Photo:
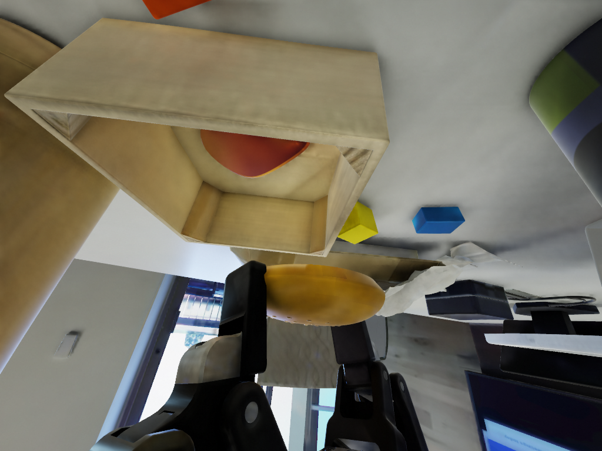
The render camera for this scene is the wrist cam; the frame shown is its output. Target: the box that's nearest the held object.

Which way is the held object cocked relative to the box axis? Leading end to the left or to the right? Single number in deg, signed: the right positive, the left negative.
-1

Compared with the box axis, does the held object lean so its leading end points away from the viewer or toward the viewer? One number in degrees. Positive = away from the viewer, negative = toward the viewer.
1

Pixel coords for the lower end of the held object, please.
(311, 281)

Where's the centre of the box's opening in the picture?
(241, 214)

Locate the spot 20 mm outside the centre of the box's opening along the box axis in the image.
(233, 243)

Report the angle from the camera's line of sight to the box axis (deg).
63°

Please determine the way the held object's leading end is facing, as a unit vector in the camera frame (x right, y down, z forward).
[0.08, -0.89, 0.46]

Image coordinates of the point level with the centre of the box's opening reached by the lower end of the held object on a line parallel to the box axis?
(315, 220)
